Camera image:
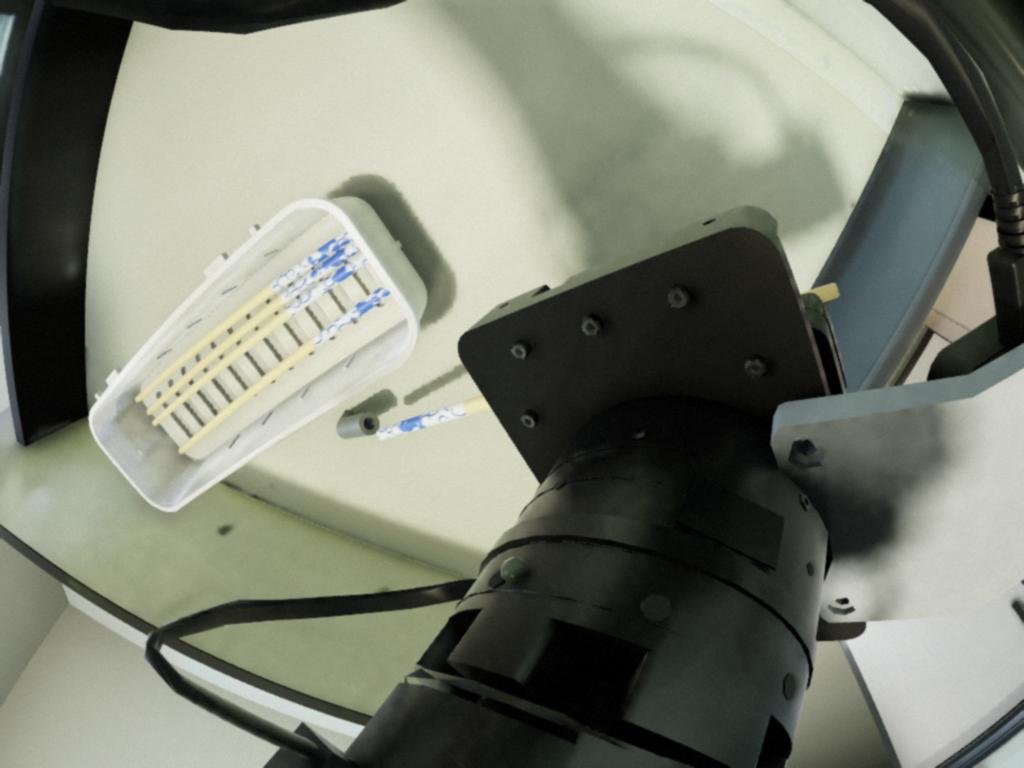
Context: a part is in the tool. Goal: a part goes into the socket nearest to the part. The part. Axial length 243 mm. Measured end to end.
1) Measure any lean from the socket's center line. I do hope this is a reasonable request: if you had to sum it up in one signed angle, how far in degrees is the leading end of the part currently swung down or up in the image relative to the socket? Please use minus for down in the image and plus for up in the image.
-5°

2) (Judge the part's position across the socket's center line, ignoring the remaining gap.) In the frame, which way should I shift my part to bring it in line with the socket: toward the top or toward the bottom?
top

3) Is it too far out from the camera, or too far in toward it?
Too far out from the camera, 3 mm.

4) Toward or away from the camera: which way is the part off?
Away from the camera

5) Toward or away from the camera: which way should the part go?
Toward the camera

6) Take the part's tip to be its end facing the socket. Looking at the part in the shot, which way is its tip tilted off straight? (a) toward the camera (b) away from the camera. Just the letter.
a

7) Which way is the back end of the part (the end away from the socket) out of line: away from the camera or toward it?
Away from the camera
